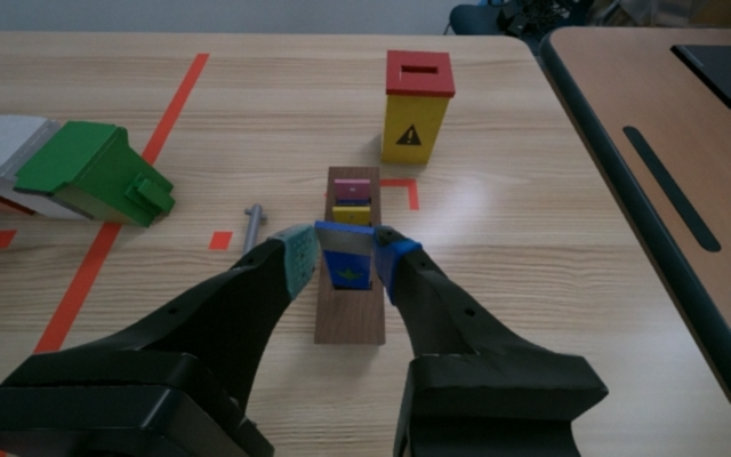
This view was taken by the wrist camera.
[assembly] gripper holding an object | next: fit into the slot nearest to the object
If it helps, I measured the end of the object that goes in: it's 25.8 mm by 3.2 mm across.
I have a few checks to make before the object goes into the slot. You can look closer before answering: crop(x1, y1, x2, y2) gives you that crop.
crop(290, 200, 410, 320)
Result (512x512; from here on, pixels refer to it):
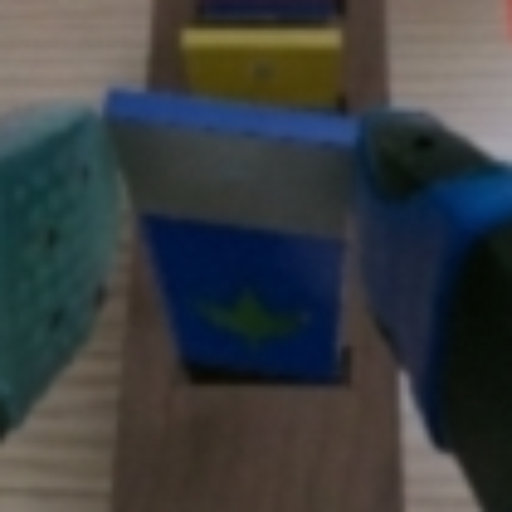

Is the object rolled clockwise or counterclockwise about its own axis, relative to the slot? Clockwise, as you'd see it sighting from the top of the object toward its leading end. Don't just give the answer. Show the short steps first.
Across its leading end, its midline runs from (181, 351) to (337, 373)
Matched to the slot, that would run from (179, 361) to (337, 362)
So it's rolled about 8° clockwise
Answer: Clockwise

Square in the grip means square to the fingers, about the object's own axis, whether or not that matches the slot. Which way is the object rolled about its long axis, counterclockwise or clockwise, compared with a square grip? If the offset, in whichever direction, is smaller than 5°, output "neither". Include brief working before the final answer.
Across its leading end, its midline runs from (181, 351) to (337, 373)
Square in the fingers, that would run from (179, 361) to (337, 362)
So it's rolled about 8° clockwise
Answer: Clockwise

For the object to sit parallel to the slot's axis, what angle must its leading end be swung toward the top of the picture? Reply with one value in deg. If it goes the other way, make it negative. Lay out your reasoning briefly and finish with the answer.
Leading end at (258, 361)
50 mm back along its center line: (243, 227)
If it were straight, that would be at (241, 258)
The difference has a component of 31.2 px toward the top of the picture
At about 7.79 px/mm, that's 31.2 / 7.79 = 4.0 mm
Its top leans asin(4.0 / 50) = 5° that way, so its leading end points toward the bottom of the picture
Answer: 5
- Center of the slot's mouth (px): (260, 367)
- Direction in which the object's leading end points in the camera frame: [-0.01, 0.52, 0.85]
